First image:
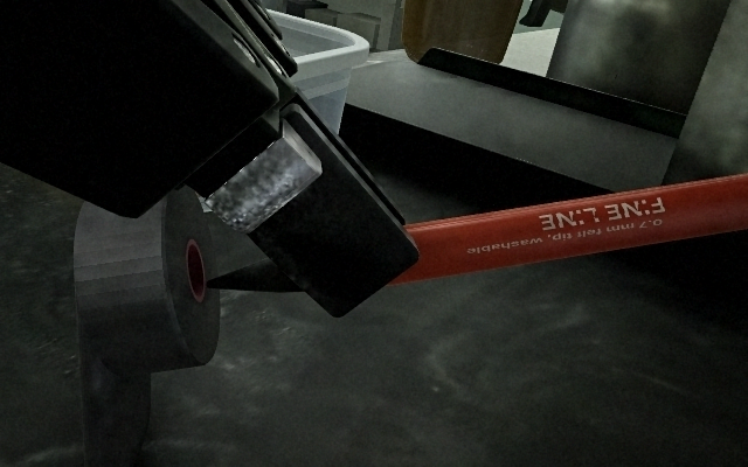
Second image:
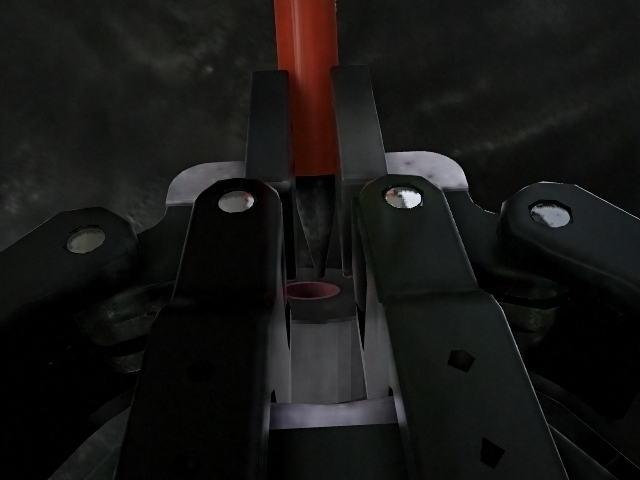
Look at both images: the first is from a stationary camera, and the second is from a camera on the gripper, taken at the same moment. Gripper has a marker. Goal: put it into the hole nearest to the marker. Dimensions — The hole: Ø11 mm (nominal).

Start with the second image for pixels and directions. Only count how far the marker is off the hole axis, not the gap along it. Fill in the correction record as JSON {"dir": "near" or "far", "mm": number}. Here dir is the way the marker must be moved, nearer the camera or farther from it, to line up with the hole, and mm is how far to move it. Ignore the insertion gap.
{"dir": "near", "mm": 2.3}

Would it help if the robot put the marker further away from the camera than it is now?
No

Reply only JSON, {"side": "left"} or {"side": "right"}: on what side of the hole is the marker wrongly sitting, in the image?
{"side": "right"}

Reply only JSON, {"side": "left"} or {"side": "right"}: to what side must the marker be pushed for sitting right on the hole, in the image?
{"side": "left"}

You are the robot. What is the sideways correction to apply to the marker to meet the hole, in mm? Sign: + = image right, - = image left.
-2.6 mm

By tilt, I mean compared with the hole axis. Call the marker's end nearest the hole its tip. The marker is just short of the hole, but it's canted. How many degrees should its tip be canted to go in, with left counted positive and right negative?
+3°
